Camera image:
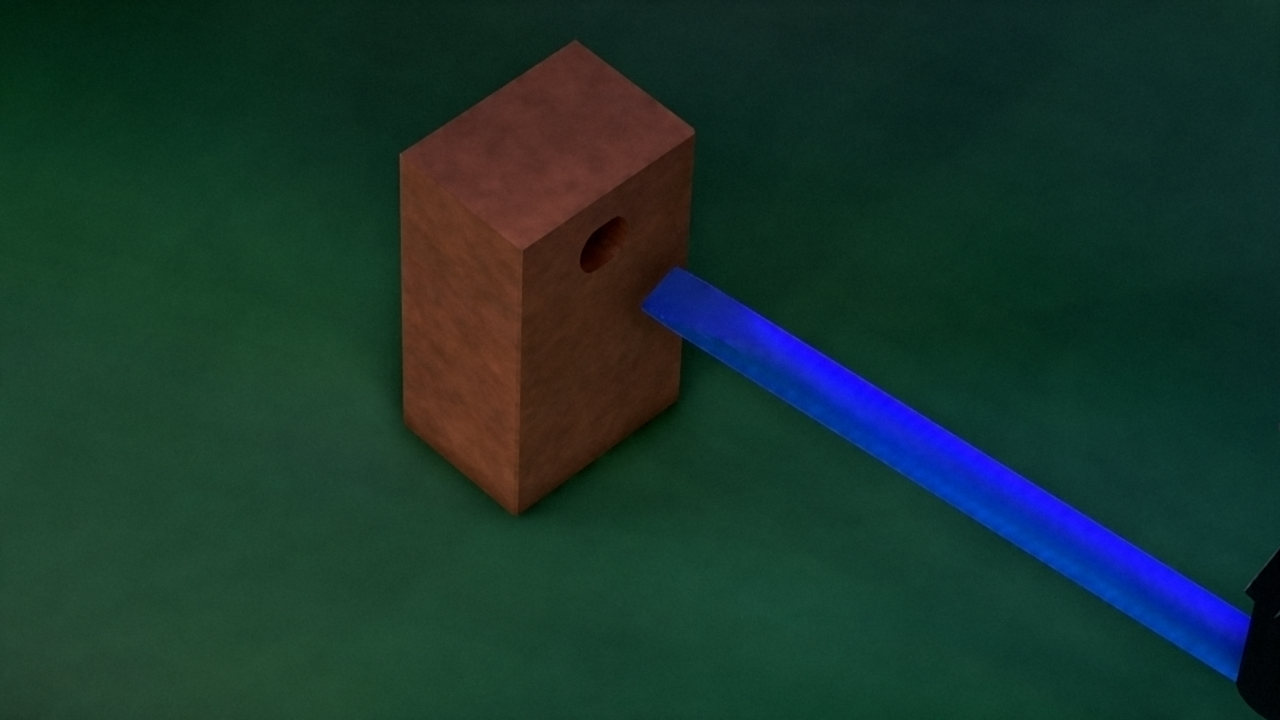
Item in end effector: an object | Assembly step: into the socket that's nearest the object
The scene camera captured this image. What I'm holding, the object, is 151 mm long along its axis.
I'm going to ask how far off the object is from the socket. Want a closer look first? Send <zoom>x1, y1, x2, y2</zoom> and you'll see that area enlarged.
<zoom>500, 180, 810, 490</zoom>
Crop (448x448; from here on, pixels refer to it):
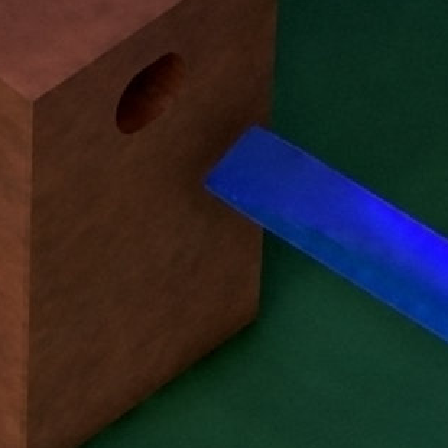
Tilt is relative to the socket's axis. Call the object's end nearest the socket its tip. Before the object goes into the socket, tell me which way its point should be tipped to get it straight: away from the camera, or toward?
Away
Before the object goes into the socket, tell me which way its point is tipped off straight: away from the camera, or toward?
Toward
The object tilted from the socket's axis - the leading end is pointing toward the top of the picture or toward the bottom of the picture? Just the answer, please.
down
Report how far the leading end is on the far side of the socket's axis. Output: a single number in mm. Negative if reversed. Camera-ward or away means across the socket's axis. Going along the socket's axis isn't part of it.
7.6
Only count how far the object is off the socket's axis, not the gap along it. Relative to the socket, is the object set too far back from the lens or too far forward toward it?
Too far back from the lens, 7.6 mm.
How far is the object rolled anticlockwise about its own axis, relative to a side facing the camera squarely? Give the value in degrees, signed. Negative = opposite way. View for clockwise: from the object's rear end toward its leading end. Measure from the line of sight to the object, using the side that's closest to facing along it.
-21.9
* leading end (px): (227, 154)
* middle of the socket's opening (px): (150, 93)
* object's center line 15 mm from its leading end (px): (347, 228)
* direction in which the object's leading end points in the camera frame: [-0.77, -0.49, 0.40]
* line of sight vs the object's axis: 65.8°
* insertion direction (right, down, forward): [-0.70, -0.55, 0.45]
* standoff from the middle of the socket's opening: 6.9 mm
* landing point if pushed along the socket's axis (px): (179, 116)
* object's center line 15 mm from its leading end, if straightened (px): (335, 238)
